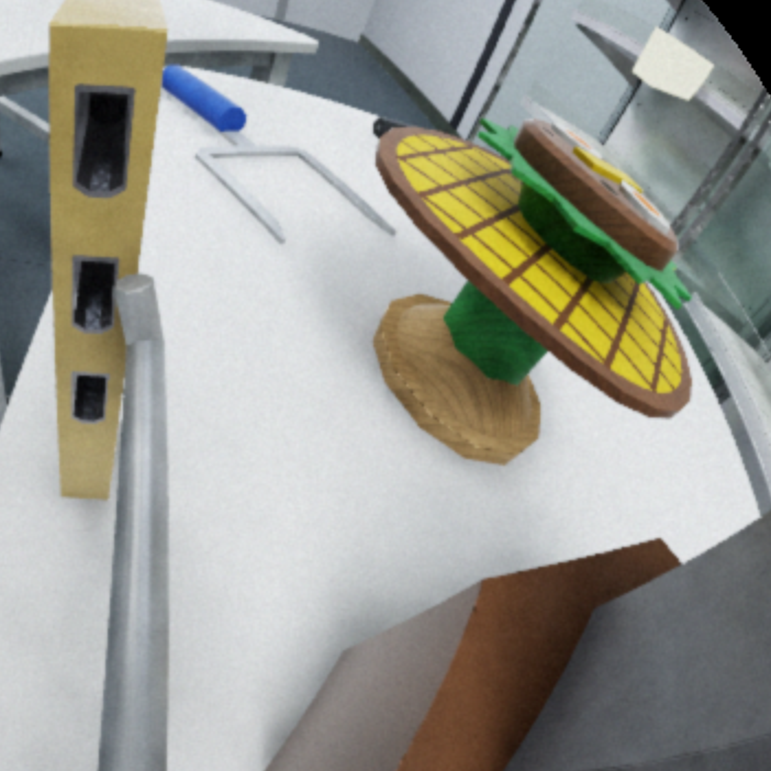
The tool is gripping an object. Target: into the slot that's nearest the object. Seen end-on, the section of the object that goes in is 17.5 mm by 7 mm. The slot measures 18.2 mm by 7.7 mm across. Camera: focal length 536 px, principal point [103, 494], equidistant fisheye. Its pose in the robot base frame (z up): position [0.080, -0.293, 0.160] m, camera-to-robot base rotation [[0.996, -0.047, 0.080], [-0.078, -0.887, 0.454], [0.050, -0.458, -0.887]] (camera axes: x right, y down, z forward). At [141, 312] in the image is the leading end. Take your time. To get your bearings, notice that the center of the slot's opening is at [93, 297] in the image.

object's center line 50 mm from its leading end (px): [135, 525]
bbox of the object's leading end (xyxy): [119, 272, 163, 349]
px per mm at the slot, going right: 5.1
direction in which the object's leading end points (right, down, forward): [0.07, -0.77, 0.64]
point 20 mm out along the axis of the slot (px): [87, 373]
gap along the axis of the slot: 0.47 cm
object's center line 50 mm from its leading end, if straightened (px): [139, 563]
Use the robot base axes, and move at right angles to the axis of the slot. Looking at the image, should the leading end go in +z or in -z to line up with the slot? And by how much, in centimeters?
-z, 0.11 cm
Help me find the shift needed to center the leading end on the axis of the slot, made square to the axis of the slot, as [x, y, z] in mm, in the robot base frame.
[-9.3, 1.2, -1.1]
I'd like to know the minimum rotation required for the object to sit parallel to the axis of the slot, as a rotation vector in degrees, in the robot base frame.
[12, -1, 2]
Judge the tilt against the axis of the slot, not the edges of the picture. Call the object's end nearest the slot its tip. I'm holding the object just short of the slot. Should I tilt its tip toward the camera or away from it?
Toward the camera.
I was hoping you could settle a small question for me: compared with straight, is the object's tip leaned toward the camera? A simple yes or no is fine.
No
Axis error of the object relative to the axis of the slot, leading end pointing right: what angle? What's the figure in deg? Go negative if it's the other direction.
+1.4
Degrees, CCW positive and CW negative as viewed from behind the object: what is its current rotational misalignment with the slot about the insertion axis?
15.2°
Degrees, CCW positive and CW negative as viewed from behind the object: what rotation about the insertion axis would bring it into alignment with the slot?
-15.2°
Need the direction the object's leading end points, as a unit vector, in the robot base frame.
[0.15, 0.97, -0.21]
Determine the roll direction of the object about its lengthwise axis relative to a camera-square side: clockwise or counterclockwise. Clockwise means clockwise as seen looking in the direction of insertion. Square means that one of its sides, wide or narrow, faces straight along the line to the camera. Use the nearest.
counterclockwise
